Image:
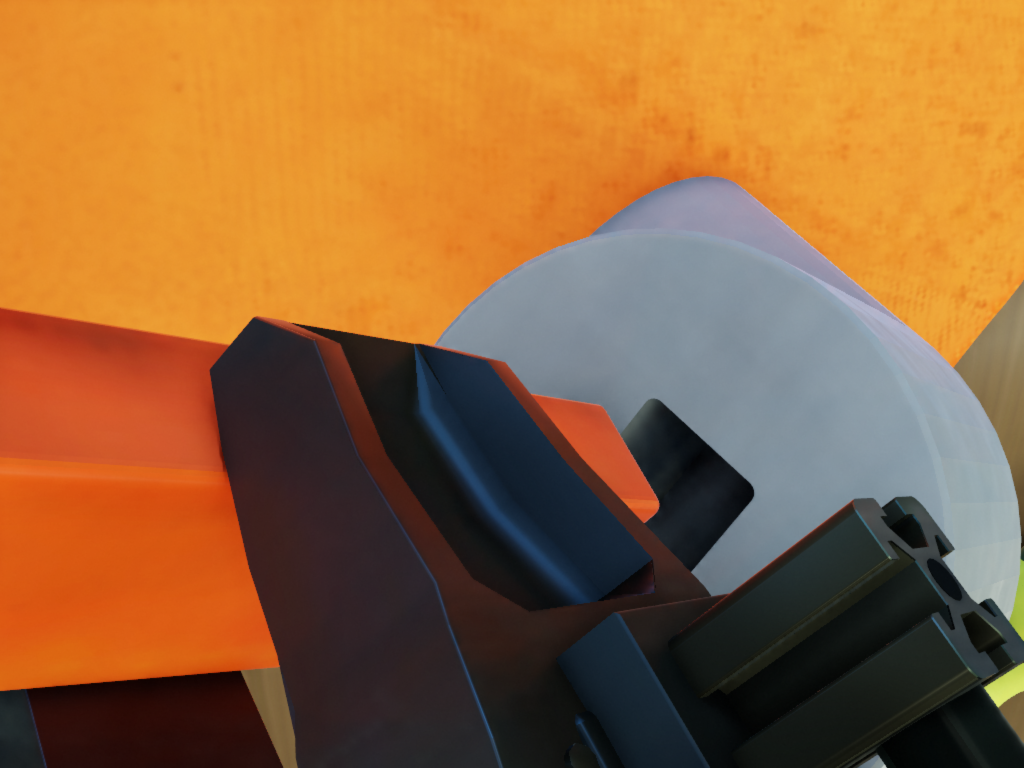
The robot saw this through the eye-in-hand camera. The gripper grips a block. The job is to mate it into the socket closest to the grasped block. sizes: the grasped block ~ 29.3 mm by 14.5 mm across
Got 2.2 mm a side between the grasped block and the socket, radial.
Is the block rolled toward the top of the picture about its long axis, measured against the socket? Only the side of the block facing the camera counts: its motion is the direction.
no

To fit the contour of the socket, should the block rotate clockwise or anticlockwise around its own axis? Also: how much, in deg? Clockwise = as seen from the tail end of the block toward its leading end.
anticlockwise, 13 degrees

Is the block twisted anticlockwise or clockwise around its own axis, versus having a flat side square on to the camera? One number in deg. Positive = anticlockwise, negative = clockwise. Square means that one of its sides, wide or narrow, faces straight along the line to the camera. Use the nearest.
+36

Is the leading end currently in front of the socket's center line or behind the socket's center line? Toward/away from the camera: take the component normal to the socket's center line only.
in front

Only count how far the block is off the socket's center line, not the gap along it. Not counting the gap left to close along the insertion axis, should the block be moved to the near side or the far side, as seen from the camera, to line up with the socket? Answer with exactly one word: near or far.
far

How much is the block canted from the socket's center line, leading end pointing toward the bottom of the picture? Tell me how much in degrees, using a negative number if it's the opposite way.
+3

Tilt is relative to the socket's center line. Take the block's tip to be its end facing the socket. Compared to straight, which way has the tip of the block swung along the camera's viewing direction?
Toward the camera

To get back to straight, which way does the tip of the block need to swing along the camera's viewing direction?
Away from the camera

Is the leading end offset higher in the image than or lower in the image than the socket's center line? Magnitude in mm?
higher, 1.8 mm

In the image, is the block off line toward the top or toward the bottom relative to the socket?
Toward the top
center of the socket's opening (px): (623, 539)
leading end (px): (548, 529)
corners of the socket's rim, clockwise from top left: (652, 393), (759, 491), (595, 685), (502, 583)
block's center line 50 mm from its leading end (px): (179, 518)
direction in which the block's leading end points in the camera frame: [0.64, 0.11, 0.76]
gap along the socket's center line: 21.4 mm
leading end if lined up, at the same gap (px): (544, 545)
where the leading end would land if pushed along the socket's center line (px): (628, 525)
